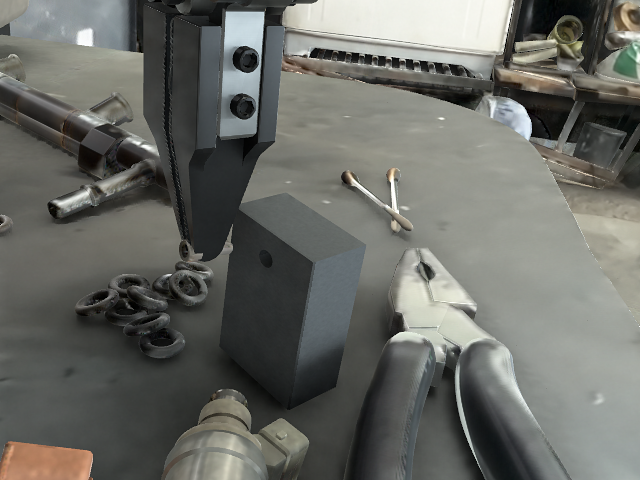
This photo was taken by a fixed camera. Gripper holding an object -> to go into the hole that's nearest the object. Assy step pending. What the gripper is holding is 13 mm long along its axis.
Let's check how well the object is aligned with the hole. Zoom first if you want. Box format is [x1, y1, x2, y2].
[140, 160, 310, 330]
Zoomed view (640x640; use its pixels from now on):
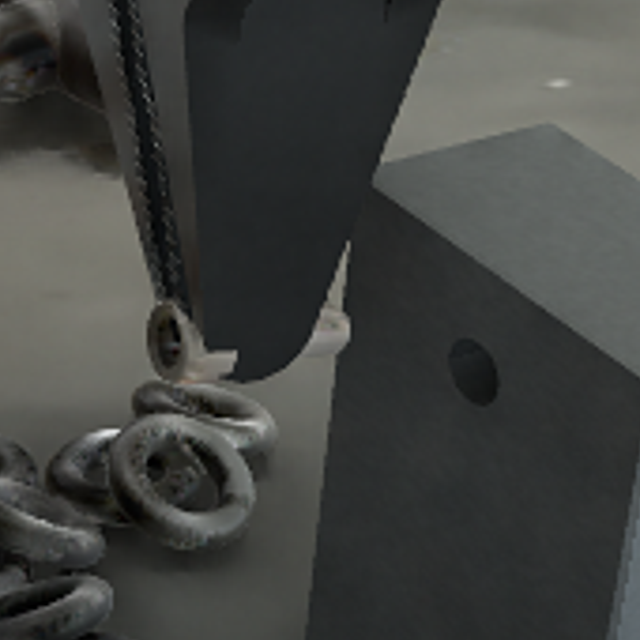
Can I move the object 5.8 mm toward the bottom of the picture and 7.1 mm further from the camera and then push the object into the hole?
No. Swing the object's back end 10 degrees toward the bottom of the picture, pivoting on its leading end. Then make that move, and slide it straight in.
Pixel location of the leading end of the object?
[339, 328]
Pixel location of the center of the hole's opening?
[473, 372]
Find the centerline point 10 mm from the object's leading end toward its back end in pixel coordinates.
[212, 337]
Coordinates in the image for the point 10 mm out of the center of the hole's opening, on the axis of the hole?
[365, 406]
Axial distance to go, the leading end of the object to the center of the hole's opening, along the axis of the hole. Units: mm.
14.8 mm
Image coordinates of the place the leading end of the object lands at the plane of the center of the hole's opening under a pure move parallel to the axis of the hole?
[505, 280]
